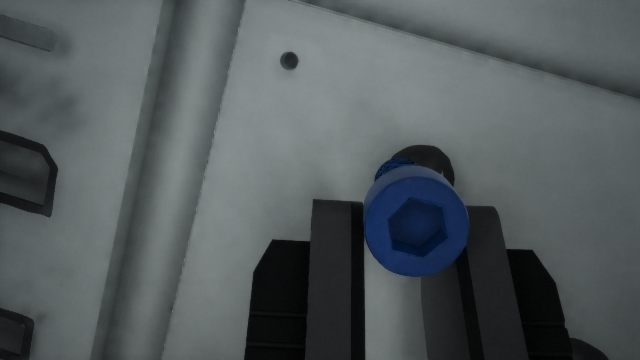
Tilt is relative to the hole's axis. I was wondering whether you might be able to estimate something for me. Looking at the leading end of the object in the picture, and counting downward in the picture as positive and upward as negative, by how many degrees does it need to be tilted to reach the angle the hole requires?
-3°
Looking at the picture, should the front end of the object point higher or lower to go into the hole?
higher
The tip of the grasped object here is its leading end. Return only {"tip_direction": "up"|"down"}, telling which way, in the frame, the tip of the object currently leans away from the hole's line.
{"tip_direction": "down"}
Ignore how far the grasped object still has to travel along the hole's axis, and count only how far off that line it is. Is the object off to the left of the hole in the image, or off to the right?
It's off to the left.
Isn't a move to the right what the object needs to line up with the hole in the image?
Yes
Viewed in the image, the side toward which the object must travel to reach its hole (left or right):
Right
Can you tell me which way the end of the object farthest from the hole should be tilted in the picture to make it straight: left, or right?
Left
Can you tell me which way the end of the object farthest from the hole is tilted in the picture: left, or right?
Right
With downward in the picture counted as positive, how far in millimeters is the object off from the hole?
-3 mm
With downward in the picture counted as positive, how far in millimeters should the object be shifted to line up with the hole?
+3 mm
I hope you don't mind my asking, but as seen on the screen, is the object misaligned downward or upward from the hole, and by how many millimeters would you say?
Upward, 3 mm
